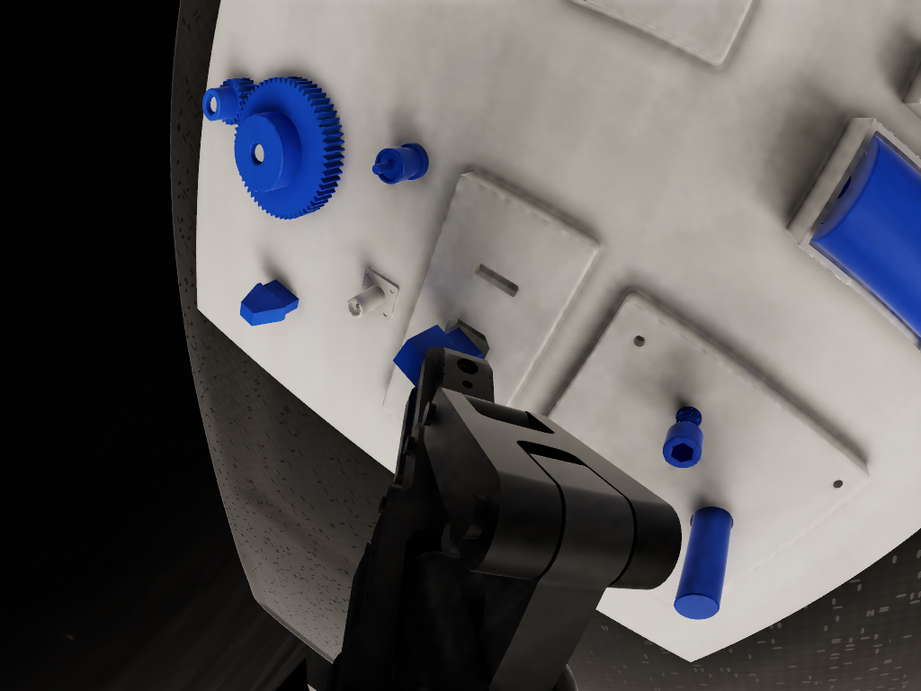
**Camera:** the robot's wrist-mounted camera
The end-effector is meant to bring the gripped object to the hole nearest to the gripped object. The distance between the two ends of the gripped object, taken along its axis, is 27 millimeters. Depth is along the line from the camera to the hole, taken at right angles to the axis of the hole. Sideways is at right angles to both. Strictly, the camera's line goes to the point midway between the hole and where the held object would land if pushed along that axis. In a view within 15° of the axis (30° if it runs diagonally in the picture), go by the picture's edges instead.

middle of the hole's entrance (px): [466, 337]
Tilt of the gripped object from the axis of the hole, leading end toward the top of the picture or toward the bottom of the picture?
down
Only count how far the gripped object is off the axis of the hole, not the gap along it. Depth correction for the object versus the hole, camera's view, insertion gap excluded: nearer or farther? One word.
nearer
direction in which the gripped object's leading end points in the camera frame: [0.55, -0.34, 0.77]
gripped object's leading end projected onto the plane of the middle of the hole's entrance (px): [466, 344]
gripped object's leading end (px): [465, 346]
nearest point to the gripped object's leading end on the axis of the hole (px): [465, 339]
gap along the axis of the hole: 1 mm
